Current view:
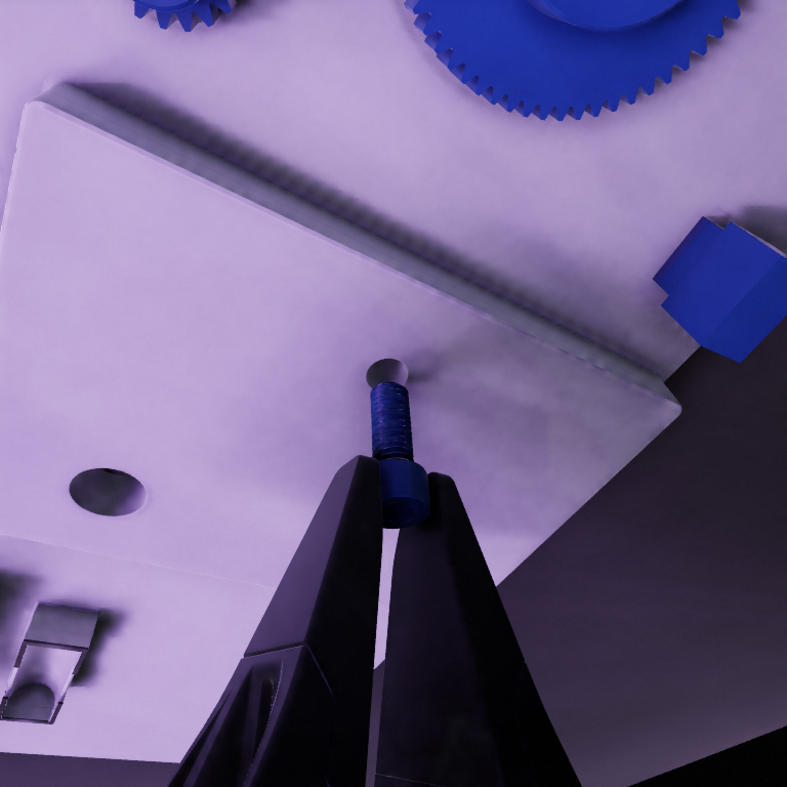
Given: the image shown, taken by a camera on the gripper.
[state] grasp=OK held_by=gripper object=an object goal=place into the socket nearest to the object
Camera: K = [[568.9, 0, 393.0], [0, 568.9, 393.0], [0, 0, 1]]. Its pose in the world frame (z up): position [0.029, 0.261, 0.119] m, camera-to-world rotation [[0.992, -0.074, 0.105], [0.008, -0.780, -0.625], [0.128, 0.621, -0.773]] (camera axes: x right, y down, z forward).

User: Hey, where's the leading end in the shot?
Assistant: (389, 392)
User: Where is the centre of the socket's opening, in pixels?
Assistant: (387, 376)
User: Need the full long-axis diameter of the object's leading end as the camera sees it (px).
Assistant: 38
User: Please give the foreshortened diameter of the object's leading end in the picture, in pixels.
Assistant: 24
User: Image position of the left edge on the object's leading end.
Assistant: (369, 395)
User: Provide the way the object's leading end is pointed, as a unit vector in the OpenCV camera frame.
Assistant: [-0.06, -0.77, 0.63]
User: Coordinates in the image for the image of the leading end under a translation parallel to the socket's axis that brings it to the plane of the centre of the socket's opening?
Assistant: (386, 377)
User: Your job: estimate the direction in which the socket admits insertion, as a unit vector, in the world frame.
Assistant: [0.00, 0.00, -1.00]
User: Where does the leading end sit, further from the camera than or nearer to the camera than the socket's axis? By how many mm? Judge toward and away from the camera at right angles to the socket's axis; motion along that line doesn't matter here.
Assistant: 0.5 mm further
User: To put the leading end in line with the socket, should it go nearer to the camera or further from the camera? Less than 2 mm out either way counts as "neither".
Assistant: neither
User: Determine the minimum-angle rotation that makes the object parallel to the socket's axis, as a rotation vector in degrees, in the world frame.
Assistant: [-12, 4, 0]
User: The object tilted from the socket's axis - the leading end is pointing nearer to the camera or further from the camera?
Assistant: nearer
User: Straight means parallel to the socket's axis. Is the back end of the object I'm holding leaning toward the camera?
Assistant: No.
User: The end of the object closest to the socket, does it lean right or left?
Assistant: It leans right.
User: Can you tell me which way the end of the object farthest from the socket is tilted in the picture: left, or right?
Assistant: Left
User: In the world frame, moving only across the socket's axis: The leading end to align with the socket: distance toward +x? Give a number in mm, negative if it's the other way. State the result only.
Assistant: 0.2
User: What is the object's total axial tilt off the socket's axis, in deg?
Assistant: 13
